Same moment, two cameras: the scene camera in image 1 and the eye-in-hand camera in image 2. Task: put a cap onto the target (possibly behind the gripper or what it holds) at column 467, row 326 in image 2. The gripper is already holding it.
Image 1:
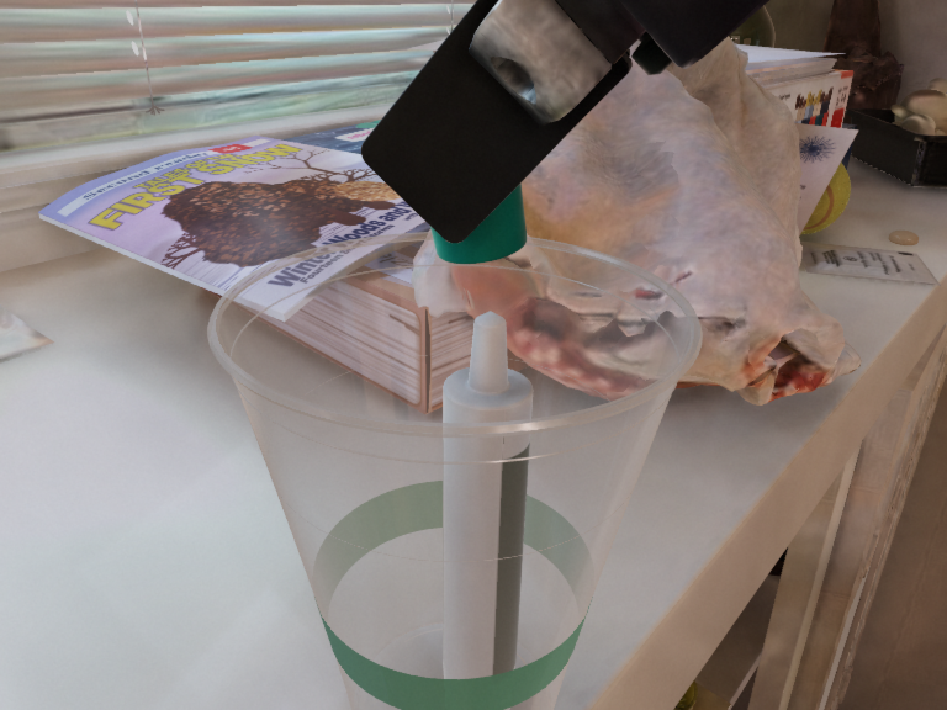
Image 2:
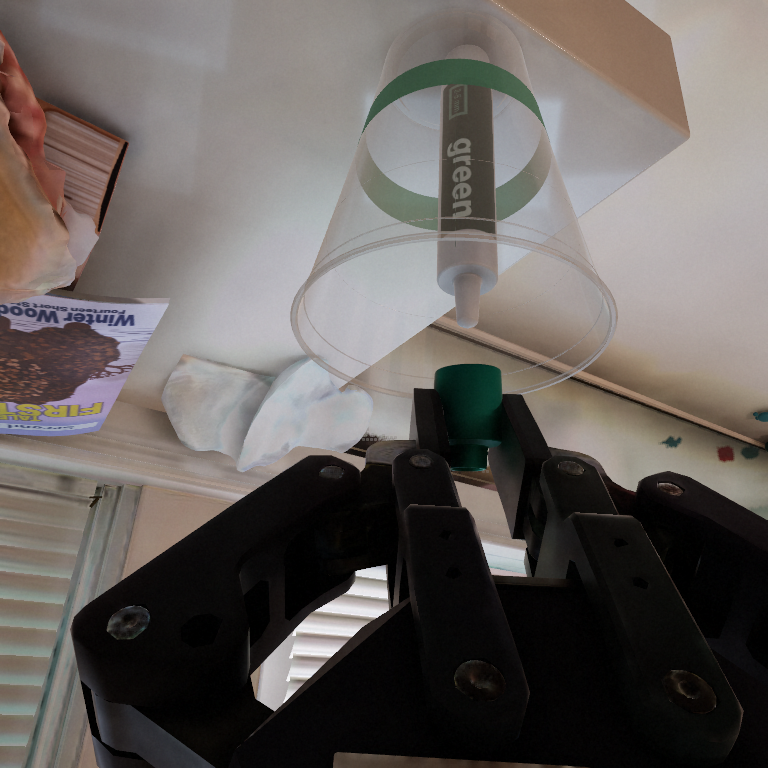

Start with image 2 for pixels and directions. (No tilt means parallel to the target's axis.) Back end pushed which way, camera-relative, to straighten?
Toward the camera.

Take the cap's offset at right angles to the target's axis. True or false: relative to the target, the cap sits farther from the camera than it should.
True

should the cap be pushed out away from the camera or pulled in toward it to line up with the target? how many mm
pulled in toward the camera, 1.9 mm
